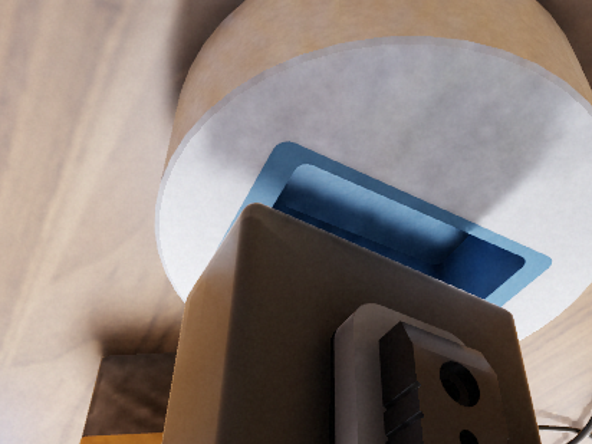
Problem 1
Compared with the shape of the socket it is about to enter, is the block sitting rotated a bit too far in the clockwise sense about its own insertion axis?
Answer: Yes
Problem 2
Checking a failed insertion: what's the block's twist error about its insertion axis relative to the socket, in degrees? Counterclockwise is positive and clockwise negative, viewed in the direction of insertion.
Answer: -2°
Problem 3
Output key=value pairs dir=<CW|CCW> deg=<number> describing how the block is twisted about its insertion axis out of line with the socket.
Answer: dir=CW deg=2
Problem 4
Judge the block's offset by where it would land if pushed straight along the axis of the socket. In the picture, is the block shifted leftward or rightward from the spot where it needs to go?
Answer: It's shifted leftward.
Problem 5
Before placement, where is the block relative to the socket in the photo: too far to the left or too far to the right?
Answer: It's too far to the left.
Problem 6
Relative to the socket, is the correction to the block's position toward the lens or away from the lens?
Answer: Away from the lens
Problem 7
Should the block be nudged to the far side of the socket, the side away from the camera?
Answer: Yes
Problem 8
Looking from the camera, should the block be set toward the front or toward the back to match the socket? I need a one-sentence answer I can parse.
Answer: It should be set toward the back.
